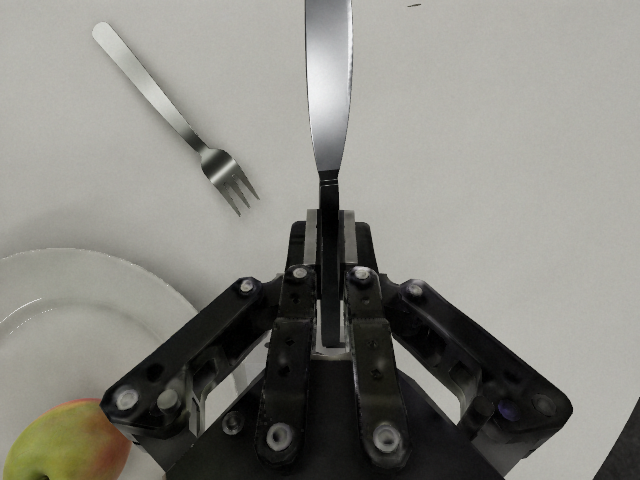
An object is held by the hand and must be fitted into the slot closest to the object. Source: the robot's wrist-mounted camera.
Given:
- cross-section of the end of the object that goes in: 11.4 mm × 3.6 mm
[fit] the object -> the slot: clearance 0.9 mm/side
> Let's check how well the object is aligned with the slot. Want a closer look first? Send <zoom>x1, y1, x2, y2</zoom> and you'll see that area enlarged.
<zoom>280, 280, 380, 380</zoom>
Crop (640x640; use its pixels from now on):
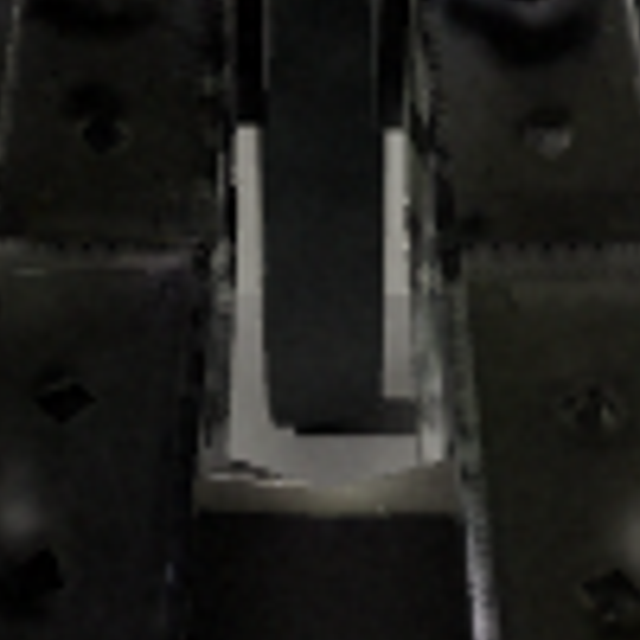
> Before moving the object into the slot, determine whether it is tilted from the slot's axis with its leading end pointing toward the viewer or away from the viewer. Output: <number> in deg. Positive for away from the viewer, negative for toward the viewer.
10.3
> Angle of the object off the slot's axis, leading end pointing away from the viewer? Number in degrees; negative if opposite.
10.3
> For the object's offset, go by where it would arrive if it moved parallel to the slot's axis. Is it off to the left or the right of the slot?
left
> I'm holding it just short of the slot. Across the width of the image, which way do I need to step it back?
To the right.
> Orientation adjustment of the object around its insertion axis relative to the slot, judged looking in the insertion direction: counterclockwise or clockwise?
clockwise
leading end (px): (324, 409)
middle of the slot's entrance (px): (363, 417)
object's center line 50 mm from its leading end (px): (319, 21)
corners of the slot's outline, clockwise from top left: (295, 398), (430, 399), (433, 437), (295, 436)
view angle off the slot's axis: 49.1°
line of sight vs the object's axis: 39.0°
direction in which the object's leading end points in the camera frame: [0.03, 0.82, 0.57]
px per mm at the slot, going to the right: 10.3
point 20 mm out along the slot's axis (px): (363, 248)
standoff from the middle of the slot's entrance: 0.5 mm
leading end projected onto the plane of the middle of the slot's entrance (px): (324, 413)
